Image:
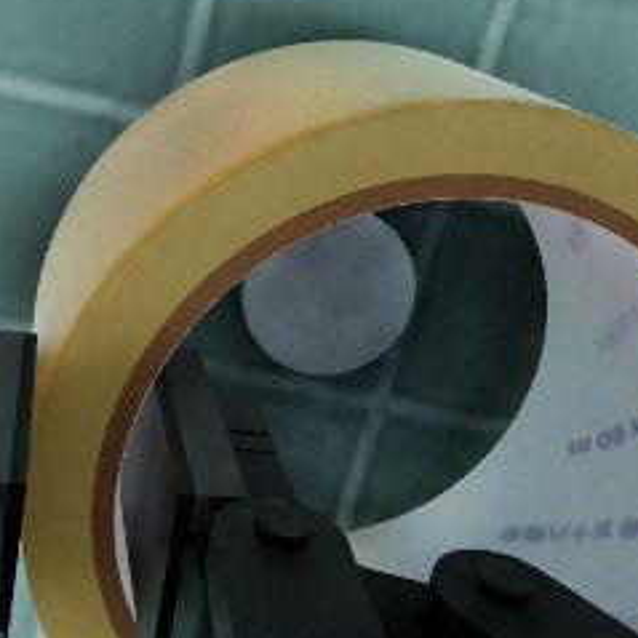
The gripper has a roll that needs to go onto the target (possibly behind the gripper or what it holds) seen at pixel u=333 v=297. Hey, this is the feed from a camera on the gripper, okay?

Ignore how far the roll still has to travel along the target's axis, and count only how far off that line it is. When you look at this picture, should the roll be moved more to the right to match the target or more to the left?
right
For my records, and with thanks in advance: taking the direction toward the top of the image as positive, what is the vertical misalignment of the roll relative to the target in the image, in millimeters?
-6 mm
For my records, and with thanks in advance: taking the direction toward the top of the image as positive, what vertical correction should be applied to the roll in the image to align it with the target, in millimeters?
+6 mm
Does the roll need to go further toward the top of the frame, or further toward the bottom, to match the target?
Further toward the top
